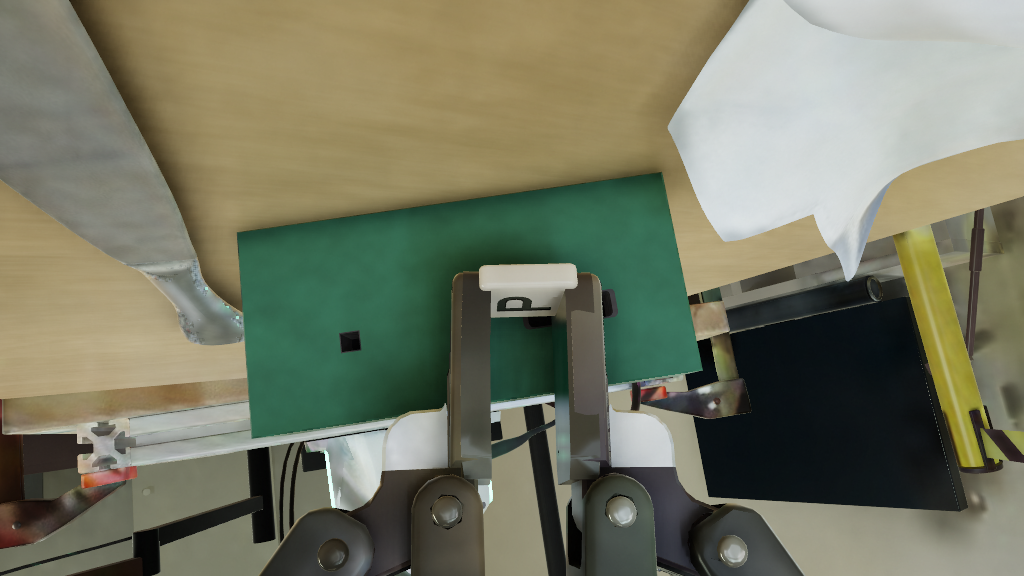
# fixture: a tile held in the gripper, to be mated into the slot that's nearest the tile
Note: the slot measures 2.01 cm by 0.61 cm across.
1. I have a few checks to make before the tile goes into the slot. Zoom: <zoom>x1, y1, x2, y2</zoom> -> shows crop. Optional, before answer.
<zoom>360, 80, 710, 430</zoom>
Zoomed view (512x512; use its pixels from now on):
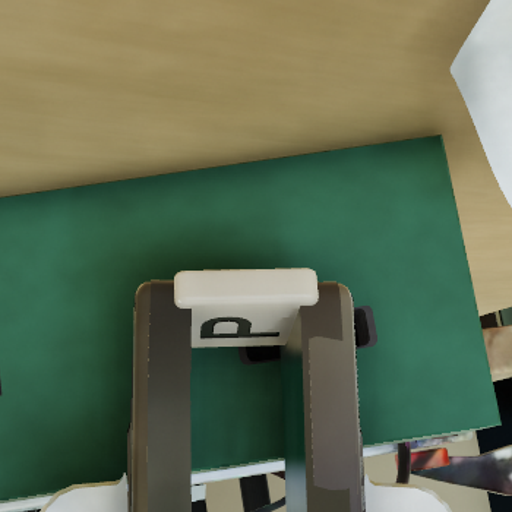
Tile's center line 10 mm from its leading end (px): [242, 308]
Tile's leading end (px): [236, 333]
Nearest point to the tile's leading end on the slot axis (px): [314, 321]
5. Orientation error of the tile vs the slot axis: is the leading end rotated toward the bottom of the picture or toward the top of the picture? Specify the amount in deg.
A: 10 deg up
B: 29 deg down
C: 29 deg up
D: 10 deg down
D
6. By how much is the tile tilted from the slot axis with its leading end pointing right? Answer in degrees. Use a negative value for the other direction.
-3
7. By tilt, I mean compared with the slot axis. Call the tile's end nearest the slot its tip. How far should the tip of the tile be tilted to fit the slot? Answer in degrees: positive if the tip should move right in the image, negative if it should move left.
+3°
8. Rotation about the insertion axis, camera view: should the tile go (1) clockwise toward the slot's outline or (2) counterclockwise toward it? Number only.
2
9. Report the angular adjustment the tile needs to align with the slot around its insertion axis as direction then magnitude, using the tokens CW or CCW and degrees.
CCW 6
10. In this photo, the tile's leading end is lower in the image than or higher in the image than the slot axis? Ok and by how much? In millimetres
1.8 mm lower
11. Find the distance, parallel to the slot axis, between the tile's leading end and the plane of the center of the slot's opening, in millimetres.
Can't tell exactly when looking along the axis: roughly 3 to 19 mm. A look from the side would settle it.
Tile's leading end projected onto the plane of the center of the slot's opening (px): [235, 346]
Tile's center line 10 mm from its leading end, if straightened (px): [238, 321]
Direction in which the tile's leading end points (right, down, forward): [-0.06, 0.36, 0.93]
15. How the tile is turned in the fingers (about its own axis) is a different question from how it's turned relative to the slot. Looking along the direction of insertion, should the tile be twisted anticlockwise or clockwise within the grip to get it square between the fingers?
clockwise
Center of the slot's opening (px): [306, 335]
